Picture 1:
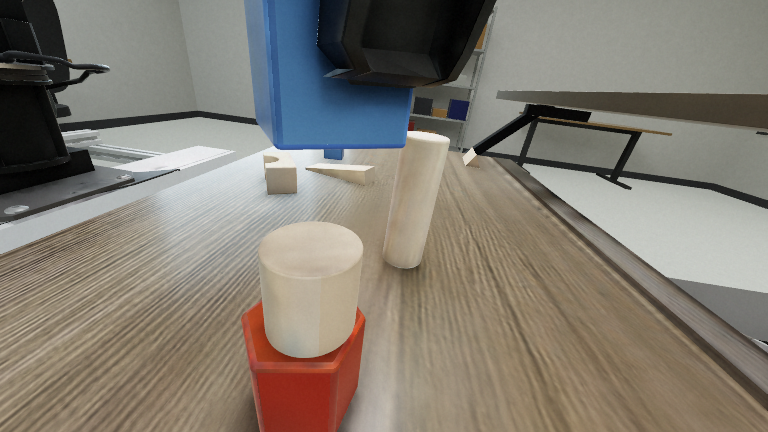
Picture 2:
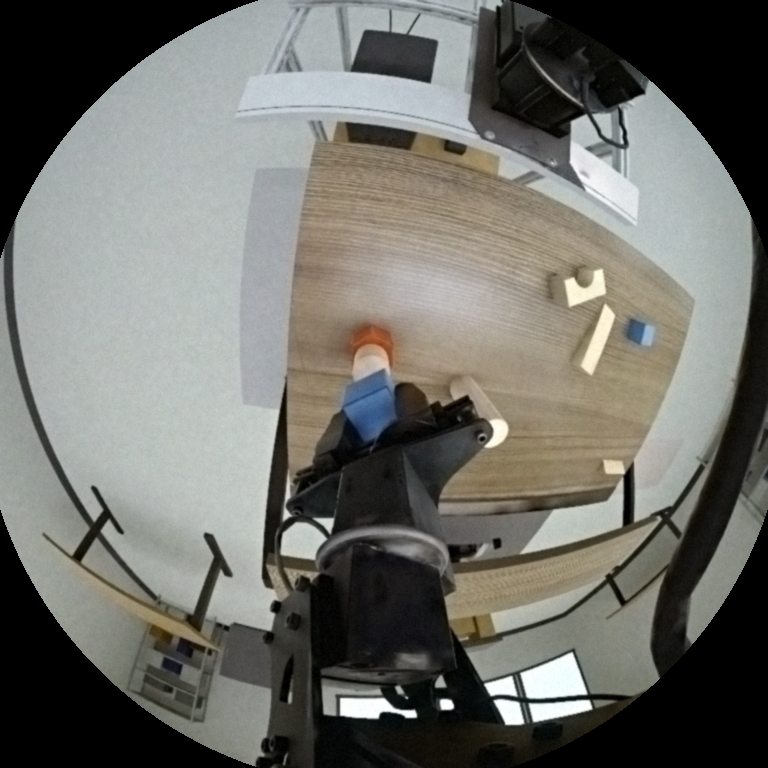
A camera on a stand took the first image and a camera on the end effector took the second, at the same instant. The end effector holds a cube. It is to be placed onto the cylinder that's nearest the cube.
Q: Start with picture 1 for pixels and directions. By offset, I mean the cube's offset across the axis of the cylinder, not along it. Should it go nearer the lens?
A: Yes
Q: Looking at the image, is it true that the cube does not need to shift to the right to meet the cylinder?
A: Yes
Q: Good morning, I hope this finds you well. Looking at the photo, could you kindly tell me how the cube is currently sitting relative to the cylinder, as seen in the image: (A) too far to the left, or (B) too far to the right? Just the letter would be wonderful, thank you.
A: B
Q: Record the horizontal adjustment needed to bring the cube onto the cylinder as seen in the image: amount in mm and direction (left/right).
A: 3 mm left
